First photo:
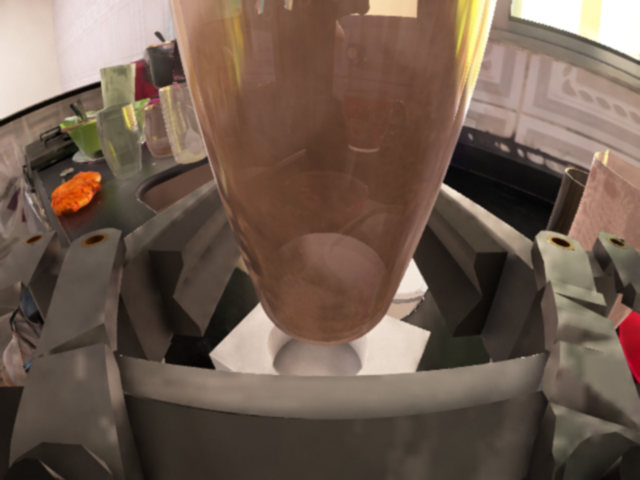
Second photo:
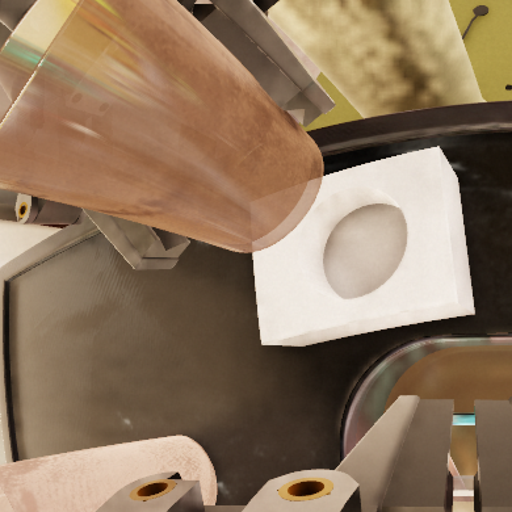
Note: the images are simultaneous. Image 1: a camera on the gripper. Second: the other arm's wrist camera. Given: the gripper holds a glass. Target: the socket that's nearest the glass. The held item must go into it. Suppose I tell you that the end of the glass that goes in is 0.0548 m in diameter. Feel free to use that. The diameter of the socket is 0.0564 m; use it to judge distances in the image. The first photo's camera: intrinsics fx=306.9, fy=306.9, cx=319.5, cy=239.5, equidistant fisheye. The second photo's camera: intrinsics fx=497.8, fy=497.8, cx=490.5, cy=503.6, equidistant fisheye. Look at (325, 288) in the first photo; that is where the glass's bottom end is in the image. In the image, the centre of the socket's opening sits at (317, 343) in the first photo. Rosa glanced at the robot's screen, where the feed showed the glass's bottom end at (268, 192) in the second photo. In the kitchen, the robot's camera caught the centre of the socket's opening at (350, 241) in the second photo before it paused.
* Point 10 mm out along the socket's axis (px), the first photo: (318, 333)
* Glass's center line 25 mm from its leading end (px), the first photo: (326, 244)
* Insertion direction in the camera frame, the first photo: [-0.02, 0.80, 0.59]
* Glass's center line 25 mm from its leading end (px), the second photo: (226, 166)
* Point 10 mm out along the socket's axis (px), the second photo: (341, 236)
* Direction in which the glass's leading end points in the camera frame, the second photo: [0.22, -0.13, 0.97]
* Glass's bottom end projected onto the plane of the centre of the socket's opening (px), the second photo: (332, 227)
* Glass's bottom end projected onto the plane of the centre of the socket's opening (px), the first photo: (322, 363)
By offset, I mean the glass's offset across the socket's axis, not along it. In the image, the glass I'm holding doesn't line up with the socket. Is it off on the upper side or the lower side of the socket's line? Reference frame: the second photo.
upper
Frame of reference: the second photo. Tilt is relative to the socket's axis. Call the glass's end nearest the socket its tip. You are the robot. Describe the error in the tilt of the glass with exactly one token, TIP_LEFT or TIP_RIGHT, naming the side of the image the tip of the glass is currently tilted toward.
TIP_RIGHT
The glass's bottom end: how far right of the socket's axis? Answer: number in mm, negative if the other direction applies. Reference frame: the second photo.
-9.7
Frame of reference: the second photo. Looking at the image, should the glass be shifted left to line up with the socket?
No
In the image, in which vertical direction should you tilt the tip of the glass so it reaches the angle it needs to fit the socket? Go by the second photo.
Up
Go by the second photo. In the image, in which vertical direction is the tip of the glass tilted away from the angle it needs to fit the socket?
Down
